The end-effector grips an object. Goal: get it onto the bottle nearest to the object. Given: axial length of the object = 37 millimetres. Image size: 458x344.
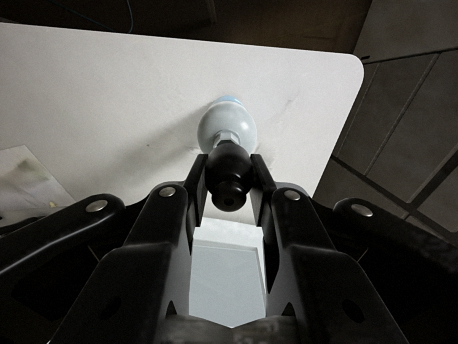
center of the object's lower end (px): (229, 162)
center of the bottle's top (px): (226, 150)
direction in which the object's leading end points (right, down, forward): [0.00, -0.51, 0.86]
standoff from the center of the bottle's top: 28.8 mm
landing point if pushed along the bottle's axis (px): (228, 146)
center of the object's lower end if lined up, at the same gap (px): (226, 167)
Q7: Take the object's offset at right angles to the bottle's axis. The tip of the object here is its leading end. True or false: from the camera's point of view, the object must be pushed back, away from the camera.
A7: True
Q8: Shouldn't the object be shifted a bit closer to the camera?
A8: No
